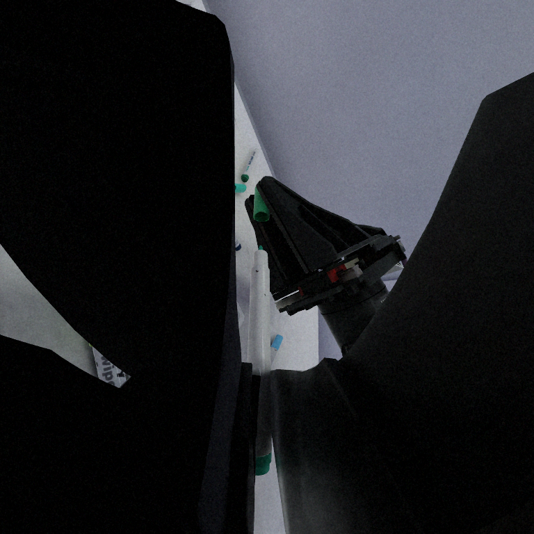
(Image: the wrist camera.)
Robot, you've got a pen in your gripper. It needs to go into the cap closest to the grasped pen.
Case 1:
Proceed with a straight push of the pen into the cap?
Yes. It's lined up and straight, so guide it straight in.

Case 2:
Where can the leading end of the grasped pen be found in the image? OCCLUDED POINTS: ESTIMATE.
[260, 245]

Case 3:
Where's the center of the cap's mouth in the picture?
[261, 216]

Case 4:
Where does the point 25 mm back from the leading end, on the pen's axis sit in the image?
[260, 278]

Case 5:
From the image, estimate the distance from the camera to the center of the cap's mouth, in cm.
15.4 cm

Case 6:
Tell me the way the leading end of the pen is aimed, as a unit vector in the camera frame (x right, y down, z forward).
[0.00, -0.87, 0.49]

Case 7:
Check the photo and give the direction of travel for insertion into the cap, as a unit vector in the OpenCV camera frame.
[0.01, -0.88, 0.48]

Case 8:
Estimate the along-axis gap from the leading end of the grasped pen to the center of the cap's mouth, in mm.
26

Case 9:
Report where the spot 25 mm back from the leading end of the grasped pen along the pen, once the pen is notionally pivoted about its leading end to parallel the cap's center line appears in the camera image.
[259, 279]

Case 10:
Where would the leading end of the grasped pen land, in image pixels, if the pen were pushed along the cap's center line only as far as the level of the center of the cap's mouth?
[261, 217]
